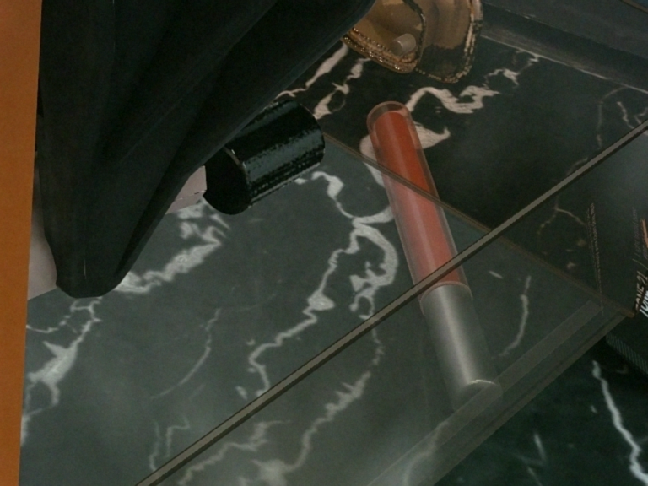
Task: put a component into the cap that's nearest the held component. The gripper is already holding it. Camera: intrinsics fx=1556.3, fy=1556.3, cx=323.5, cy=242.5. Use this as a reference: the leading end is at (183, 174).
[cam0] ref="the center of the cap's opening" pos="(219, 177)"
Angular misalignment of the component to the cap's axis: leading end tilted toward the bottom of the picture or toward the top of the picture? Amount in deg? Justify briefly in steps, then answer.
Leading end at (183, 174)
10 mm back along its center line: (149, 185)
If it were straight, that would be at (148, 192)
The difference has a component of 6.3 px toward the top of the picture
At about 4.98 px/mm, that's 6.3 / 4.98 = 1.3 mm
Its tail end leans asin(1.3 / 10) = 7° that way, so its leading end points toward the bottom of the picture
So: down, 7°

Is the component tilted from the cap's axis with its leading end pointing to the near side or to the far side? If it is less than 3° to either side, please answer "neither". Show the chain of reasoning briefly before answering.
If it were straight, the component would be seen about 53° from end-on
It's seen about 46° from end-on
Its tail end leans 53 - 46 = 7° to the near side, so its leading end points to the far side
So: far side
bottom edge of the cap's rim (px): (236, 208)
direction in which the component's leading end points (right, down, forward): [0.62, -0.25, 0.74]
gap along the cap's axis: 8.0 mm
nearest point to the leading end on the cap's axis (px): (192, 192)
